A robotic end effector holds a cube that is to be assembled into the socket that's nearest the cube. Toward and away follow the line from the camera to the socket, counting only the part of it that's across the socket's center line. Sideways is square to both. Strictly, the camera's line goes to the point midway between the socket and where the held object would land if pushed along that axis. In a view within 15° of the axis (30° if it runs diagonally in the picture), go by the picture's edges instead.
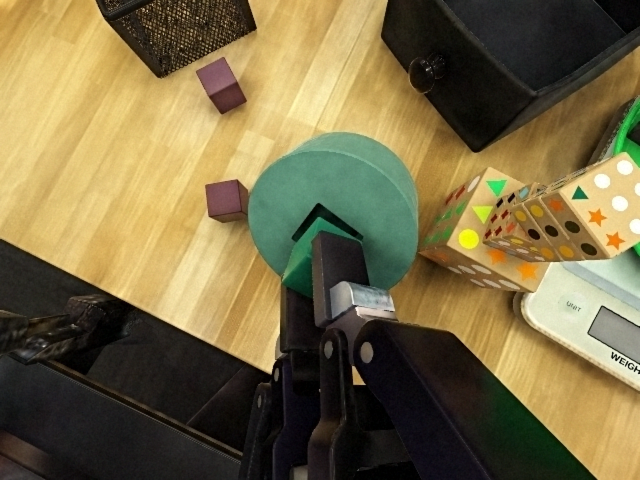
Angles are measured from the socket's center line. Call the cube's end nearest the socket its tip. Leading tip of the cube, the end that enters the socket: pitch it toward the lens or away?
Away

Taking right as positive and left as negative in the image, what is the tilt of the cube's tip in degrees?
-10°

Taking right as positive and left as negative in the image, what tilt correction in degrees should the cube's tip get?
10°

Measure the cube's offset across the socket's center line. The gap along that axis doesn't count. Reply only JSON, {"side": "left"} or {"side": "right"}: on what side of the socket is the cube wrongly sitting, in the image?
{"side": "right"}

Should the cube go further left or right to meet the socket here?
left

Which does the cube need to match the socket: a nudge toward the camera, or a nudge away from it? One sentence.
It needs a nudge away from the camera.

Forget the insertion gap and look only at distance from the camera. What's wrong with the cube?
Too close to the camera.

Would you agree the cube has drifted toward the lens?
Yes
